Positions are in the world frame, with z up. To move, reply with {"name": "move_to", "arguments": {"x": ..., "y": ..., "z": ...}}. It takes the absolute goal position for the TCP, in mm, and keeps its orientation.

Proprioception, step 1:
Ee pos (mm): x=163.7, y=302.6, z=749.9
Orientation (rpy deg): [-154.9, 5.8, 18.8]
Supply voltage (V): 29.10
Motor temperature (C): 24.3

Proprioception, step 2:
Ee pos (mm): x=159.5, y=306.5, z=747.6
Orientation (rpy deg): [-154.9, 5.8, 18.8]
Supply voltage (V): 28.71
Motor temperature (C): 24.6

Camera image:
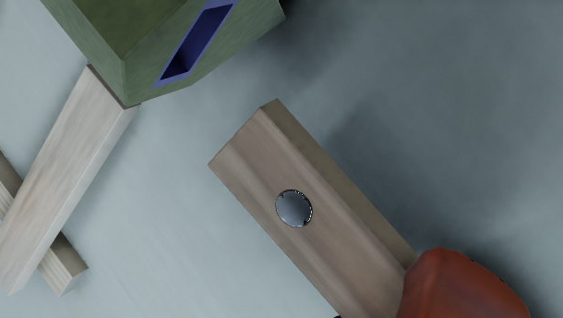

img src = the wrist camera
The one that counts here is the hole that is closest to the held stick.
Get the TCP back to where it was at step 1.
{"name": "move_to", "arguments": {"x": 163.7, "y": 302.6, "z": 749.9}}
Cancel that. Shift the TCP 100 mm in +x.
{"name": "move_to", "arguments": {"x": 259.5, "y": 306.5, "z": 747.6}}
